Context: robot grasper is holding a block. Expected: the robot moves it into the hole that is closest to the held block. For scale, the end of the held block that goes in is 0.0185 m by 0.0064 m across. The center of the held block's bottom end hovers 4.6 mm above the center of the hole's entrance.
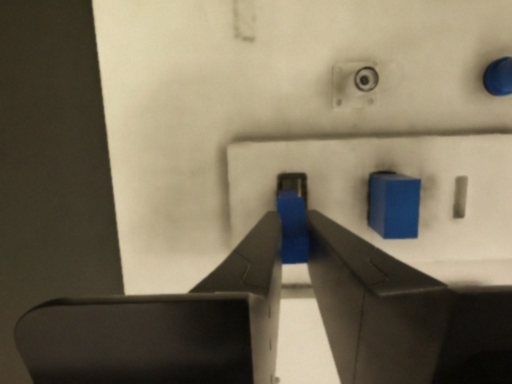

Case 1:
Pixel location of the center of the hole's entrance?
(292, 203)
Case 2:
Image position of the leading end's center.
(287, 211)
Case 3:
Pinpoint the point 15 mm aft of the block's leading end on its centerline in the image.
(291, 231)
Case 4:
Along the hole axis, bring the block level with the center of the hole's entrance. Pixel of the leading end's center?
(286, 208)
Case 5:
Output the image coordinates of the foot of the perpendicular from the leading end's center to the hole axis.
(293, 205)
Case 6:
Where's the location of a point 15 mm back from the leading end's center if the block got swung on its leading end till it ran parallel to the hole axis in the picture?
(291, 221)
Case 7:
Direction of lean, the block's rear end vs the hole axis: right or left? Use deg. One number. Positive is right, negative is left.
1
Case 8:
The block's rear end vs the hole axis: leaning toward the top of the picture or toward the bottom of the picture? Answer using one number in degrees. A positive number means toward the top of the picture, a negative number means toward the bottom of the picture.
-14
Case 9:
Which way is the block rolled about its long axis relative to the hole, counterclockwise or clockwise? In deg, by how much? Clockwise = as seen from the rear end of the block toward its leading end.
2° counterclockwise
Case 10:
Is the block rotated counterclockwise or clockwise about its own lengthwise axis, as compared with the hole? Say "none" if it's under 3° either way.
none
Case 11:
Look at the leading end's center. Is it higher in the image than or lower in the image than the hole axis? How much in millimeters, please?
2 mm lower
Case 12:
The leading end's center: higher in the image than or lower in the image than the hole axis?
Lower
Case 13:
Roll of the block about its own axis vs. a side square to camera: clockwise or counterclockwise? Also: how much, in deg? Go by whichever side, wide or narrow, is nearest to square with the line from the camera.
7° clockwise
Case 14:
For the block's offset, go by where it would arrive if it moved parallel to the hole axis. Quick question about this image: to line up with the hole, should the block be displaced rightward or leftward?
It should be displaced rightward.
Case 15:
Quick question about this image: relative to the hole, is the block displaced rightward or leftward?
It's displaced leftward.
